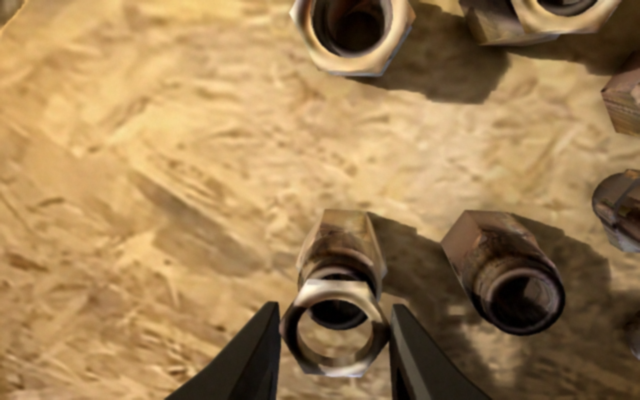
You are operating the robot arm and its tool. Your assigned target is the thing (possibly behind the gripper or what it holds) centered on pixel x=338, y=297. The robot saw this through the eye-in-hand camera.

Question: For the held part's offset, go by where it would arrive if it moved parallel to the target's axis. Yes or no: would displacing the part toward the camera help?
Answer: Yes
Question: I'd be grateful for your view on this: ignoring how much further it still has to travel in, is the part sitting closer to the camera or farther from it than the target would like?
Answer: farther
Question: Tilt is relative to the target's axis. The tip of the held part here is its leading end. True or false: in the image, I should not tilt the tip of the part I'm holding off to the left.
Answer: True
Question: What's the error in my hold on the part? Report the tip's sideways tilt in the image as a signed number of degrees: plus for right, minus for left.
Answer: -2°
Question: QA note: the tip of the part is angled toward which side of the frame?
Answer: Left
